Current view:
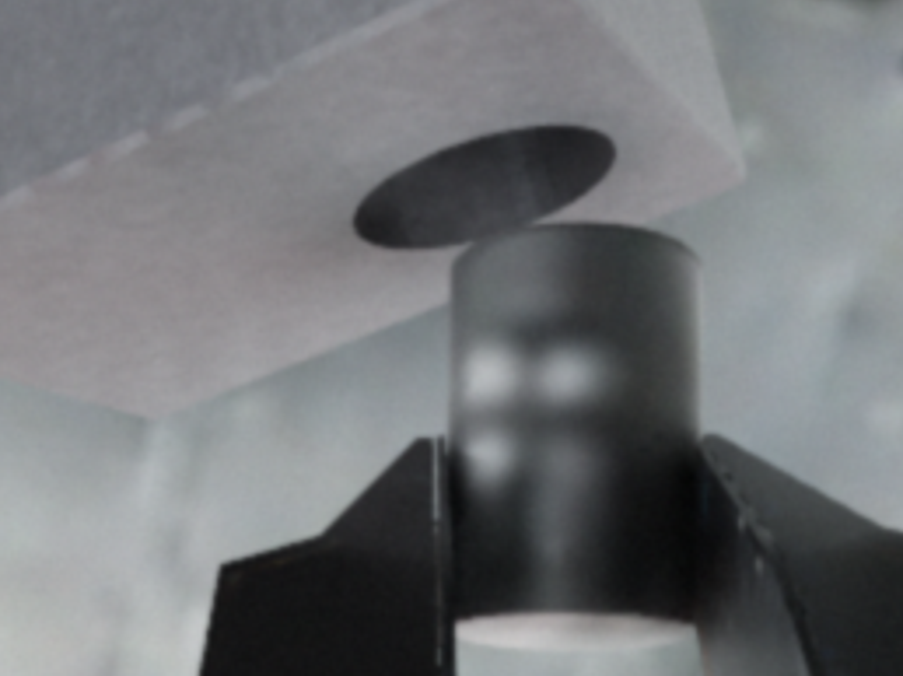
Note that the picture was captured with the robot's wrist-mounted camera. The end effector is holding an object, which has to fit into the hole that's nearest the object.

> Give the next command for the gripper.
Tilt the object's back end 15.5° to the right, pivoting on its leading end. Move the object 4.7 mm to the left and 1.6 mm further from the camera. Then guide it straight in.
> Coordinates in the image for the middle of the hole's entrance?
(484, 191)
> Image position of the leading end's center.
(576, 263)
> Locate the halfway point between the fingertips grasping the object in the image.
(562, 472)
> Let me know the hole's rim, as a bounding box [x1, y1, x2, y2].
[352, 125, 615, 249]
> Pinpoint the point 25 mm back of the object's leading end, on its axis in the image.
(571, 631)
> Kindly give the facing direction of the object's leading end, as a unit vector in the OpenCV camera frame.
[0.02, -1.00, 0.07]
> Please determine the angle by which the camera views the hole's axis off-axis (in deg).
69.5°
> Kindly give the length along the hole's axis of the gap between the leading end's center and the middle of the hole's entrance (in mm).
7.2 mm
